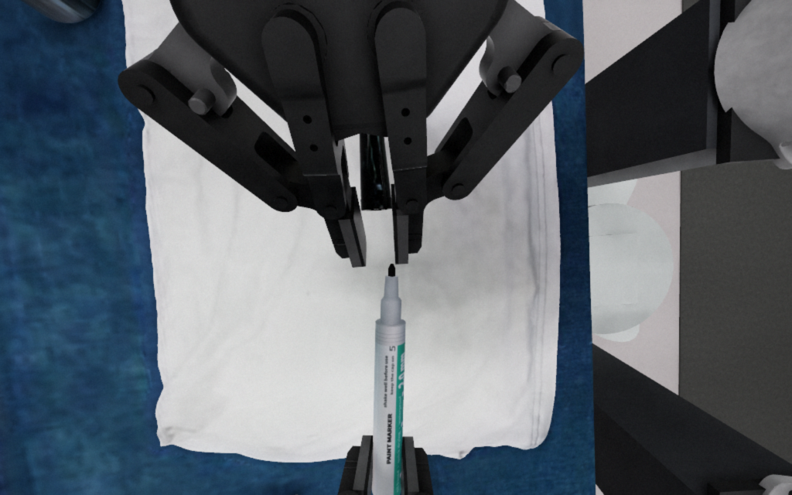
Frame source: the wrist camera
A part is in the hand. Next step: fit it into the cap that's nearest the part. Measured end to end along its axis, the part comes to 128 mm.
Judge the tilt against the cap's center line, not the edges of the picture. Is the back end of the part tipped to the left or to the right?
left
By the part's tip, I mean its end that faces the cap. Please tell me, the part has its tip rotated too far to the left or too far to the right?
Too far to the right.
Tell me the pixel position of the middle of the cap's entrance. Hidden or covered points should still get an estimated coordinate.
(376, 209)
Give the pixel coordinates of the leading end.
(392, 263)
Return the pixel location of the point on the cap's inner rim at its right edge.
(387, 209)
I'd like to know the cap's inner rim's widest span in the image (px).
22 px
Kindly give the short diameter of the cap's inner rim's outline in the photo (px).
1 px
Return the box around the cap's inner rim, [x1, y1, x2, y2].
[365, 208, 387, 210]
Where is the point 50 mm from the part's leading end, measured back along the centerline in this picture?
(389, 355)
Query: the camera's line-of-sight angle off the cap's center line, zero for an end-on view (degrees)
87°
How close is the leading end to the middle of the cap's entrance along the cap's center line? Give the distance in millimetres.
29.0 mm
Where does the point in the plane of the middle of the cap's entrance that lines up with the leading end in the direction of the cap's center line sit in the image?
(388, 209)
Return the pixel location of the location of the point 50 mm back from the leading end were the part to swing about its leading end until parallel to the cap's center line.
(398, 354)
